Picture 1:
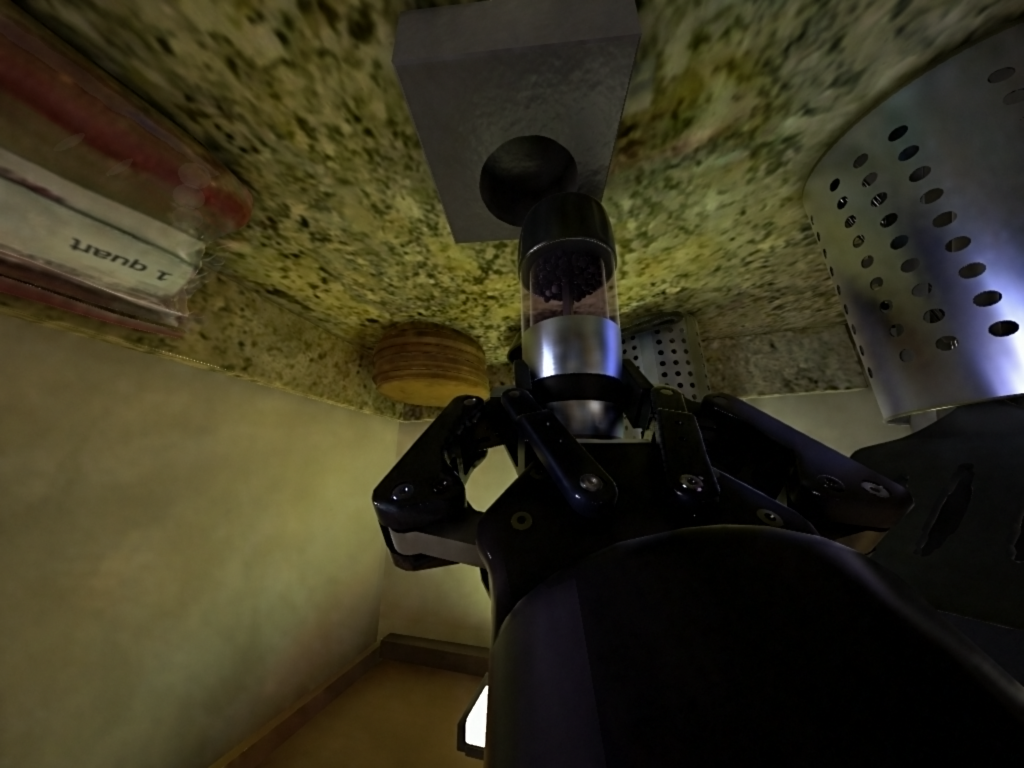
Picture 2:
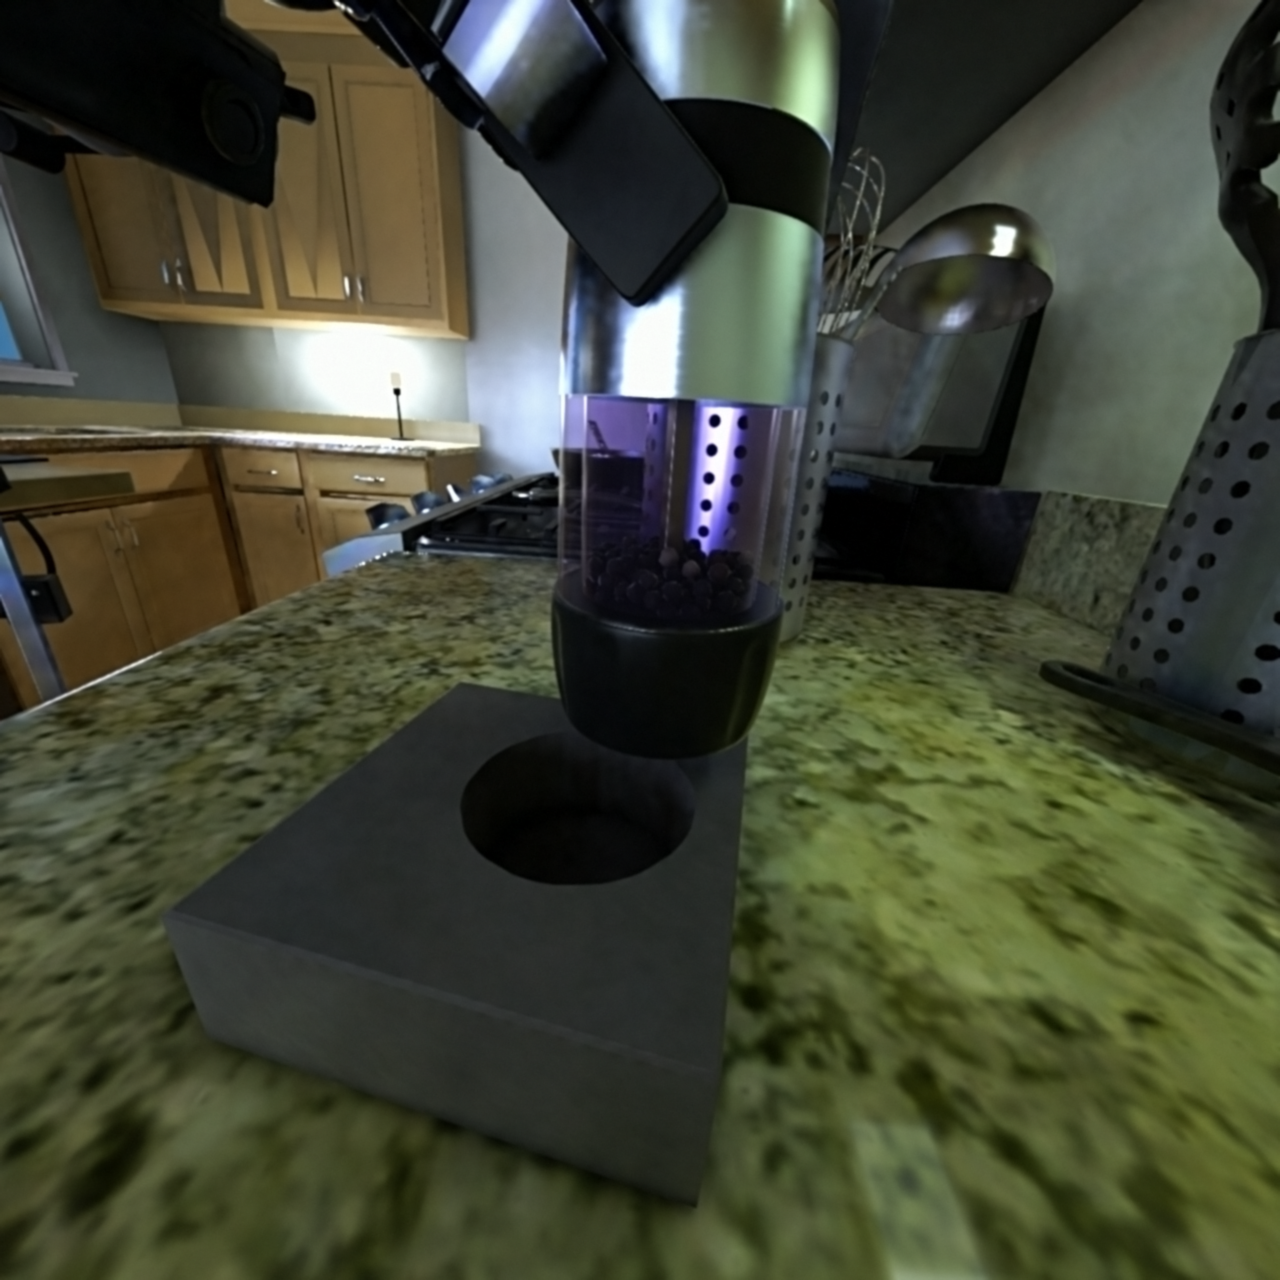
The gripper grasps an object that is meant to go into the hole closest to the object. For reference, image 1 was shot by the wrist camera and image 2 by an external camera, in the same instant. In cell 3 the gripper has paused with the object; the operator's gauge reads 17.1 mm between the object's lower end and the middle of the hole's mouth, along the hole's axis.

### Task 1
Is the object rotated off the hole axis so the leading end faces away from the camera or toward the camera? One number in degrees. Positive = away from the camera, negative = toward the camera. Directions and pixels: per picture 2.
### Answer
1
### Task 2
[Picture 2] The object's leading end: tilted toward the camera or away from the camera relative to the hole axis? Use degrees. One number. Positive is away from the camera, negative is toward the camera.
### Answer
1
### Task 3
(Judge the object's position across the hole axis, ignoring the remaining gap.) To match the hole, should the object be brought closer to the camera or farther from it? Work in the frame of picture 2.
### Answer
Closer
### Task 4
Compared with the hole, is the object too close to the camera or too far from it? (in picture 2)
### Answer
Too far
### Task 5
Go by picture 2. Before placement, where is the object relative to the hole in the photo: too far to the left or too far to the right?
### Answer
It's too far to the right.
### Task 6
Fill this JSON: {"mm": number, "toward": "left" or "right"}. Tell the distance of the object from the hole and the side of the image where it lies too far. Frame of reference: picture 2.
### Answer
{"mm": 20, "toward": "right"}
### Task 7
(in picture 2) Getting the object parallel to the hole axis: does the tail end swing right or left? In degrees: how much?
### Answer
0 degrees
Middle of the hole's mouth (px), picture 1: [528, 188]
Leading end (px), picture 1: [563, 227]
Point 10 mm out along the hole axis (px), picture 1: [529, 200]
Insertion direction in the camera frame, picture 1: [-0.01, -0.96, 0.29]
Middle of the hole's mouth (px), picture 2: [581, 792]
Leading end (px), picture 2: [658, 707]
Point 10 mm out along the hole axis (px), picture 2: [581, 761]
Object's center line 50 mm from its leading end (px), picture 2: [671, 535]
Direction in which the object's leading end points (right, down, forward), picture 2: [-0.05, 0.92, 0.39]
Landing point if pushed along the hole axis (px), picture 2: [654, 757]
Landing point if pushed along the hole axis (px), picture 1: [562, 207]
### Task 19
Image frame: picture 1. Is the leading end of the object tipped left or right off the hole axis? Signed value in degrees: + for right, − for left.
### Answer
1
